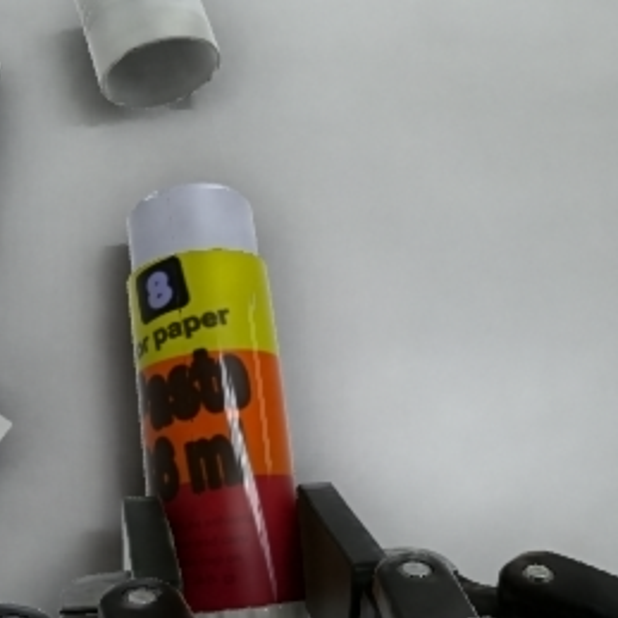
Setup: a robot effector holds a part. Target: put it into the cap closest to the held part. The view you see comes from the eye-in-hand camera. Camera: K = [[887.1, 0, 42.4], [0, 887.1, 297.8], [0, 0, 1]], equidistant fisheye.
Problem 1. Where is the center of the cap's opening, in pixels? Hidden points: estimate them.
(161, 73)

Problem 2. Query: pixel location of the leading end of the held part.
(187, 206)

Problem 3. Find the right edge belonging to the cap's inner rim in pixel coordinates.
(217, 57)

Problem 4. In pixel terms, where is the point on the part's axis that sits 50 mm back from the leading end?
(215, 436)

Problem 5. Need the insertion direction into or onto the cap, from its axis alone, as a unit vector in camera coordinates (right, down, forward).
[-0.20, -0.92, 0.34]

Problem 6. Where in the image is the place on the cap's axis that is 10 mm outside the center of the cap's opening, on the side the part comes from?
(172, 109)

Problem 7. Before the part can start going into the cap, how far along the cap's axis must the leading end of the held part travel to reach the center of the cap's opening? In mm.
34.0 mm

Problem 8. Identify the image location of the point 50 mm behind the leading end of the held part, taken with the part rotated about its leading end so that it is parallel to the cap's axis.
(249, 430)

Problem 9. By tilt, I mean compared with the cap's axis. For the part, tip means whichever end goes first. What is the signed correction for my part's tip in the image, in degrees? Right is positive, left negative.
-8°

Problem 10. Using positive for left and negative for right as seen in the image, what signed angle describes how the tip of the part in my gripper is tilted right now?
-8°

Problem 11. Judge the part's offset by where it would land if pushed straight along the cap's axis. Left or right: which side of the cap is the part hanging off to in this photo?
left
